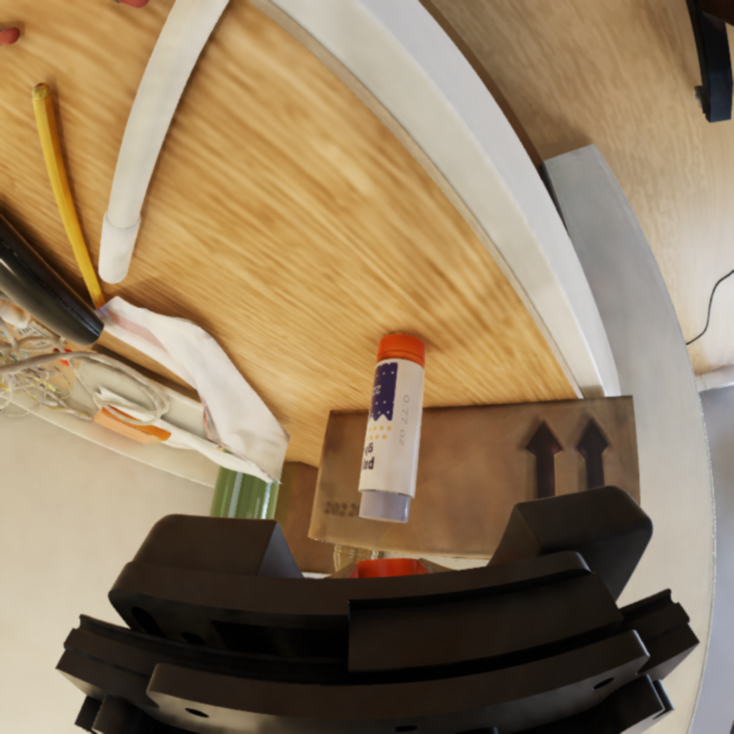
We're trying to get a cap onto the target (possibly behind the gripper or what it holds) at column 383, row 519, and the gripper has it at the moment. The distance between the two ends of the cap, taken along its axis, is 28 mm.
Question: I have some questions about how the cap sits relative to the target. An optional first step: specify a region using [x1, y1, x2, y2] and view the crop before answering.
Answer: [340, 490, 450, 600]
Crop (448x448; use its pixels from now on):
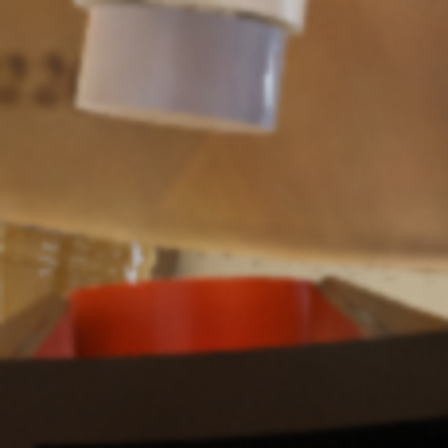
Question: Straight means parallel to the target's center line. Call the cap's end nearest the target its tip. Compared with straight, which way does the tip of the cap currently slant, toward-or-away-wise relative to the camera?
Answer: Away from the camera
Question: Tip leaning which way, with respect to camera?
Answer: Away from the camera.
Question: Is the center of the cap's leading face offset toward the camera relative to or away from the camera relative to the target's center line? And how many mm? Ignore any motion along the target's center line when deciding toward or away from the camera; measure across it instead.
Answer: Can't tell exactly from this view: probably between 14.0 mm toward and 12.0 mm away. A closer look or another angle would help.
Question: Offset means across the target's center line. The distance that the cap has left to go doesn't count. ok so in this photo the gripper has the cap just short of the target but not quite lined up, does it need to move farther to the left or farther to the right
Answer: farther to the left
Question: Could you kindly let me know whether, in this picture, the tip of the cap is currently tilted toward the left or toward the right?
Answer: The tip is tilted toward the left.
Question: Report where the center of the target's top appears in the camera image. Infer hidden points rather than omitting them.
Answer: (174, 119)
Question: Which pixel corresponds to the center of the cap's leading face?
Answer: (190, 290)
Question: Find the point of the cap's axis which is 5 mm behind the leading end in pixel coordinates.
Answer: (192, 335)
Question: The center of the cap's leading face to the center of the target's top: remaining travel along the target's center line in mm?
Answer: 18.7 mm
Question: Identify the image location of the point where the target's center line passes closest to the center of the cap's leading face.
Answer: (150, 285)
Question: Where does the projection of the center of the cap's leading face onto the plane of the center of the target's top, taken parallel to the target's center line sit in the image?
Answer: (214, 124)
